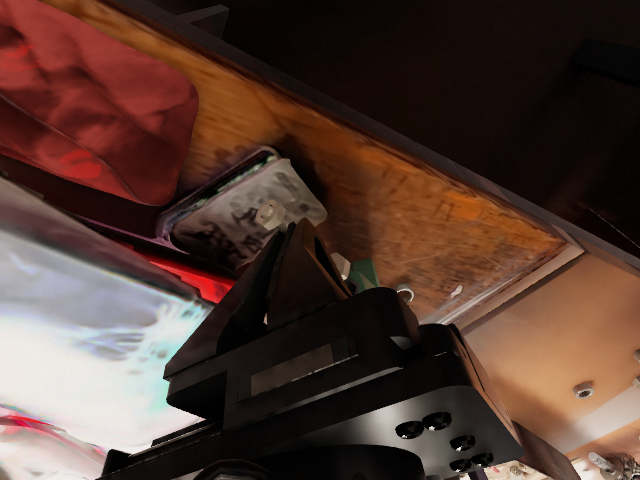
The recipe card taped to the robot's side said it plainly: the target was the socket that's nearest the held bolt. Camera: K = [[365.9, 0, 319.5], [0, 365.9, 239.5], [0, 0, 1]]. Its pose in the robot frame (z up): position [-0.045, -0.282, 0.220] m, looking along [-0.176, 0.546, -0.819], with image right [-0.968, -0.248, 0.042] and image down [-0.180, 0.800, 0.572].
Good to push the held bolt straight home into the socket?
No. Tilt the held bolt's back end 4° to the right and 5° toward the bottom of the picture, pivoting on its leading end. Shift the held bolt 6.0 mm to the left and 5.5 mm toward the bottom of the picture. Then guide it straight in.
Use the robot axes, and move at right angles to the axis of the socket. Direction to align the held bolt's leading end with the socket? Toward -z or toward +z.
+z
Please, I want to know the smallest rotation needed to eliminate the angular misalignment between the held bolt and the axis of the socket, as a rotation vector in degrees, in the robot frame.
[-3, -5, -2]
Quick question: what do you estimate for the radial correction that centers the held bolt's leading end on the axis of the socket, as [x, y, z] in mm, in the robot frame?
[4.2, 6.2, 3.3]
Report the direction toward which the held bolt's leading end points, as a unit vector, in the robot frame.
[-0.69, 0.64, -0.34]
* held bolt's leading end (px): (337,270)
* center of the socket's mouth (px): (342,292)
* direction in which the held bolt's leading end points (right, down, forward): [0.49, 0.44, 0.75]
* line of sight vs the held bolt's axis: 36°
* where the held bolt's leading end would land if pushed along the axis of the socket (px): (352,282)
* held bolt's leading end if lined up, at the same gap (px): (327,281)
